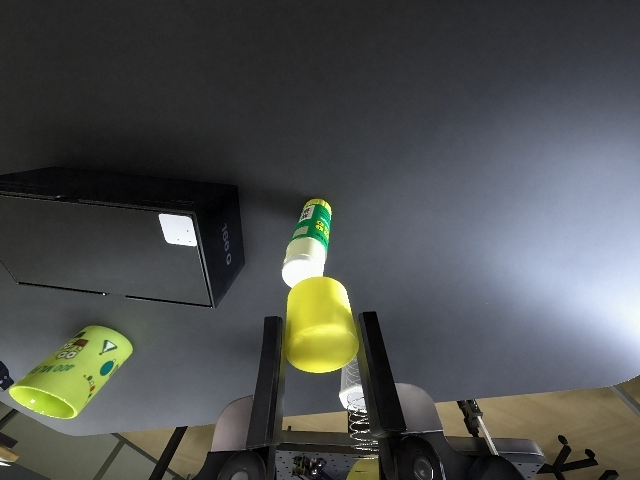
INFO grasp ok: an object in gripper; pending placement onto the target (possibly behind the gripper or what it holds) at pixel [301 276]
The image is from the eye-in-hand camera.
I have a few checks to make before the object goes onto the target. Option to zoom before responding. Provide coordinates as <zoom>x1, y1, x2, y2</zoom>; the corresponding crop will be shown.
<zoom>260, 220, 420, 380</zoom>
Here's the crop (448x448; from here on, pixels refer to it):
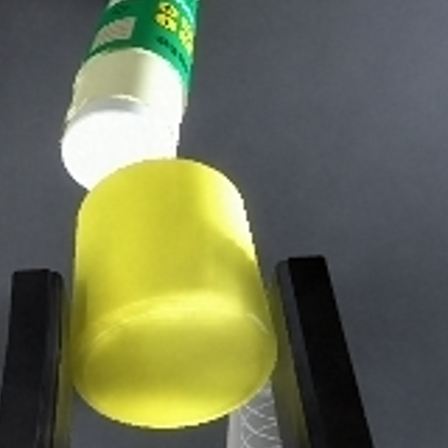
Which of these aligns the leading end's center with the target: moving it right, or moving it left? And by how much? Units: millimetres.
left, 11.8 mm
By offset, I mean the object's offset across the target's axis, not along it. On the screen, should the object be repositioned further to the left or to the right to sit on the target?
It should be repositioned further to the left.
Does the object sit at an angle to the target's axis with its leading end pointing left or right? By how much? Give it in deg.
left, 9°
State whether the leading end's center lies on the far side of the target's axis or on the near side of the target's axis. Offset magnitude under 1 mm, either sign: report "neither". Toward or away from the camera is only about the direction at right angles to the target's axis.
near side
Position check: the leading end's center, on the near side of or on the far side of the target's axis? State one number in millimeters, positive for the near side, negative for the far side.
6.3
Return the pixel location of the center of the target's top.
[114, 157]
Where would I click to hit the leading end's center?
[161, 223]
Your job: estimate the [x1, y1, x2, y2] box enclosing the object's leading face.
[78, 157, 244, 280]
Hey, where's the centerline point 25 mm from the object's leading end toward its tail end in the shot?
[172, 344]
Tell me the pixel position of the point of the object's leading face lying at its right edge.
[241, 229]
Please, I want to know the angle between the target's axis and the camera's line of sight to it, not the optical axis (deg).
39°
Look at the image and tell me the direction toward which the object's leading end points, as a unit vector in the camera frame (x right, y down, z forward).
[-0.07, -0.49, 0.87]
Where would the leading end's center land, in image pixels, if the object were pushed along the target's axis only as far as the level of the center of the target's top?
[171, 145]
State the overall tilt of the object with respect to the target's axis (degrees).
9°
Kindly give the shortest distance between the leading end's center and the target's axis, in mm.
13.4 mm
